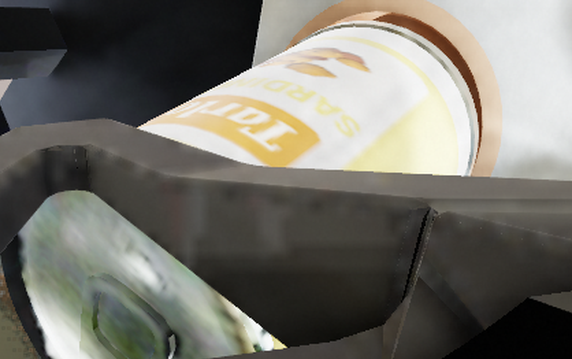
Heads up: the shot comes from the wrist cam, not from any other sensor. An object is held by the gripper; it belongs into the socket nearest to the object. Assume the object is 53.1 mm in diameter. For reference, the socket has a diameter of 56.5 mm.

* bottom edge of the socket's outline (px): [392, 235]
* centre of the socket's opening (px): [364, 131]
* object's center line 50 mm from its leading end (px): [248, 227]
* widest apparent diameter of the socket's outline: 225 px
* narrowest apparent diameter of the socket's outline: 207 px

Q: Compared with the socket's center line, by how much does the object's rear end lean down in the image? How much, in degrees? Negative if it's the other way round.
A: 11
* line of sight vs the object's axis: 30°

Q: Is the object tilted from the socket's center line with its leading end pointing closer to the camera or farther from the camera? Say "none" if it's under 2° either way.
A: farther

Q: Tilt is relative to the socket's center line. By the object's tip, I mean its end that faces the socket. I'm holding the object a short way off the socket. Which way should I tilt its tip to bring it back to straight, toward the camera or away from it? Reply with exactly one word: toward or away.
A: toward
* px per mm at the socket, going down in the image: 3.9
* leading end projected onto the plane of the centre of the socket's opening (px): [379, 130]

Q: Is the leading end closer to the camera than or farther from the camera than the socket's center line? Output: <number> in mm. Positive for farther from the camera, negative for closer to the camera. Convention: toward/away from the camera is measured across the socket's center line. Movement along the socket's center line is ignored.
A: -4.0
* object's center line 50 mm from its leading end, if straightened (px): [221, 181]
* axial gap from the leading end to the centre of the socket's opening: 11.0 mm
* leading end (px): [357, 137]
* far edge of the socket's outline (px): [279, 158]
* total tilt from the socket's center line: 12°
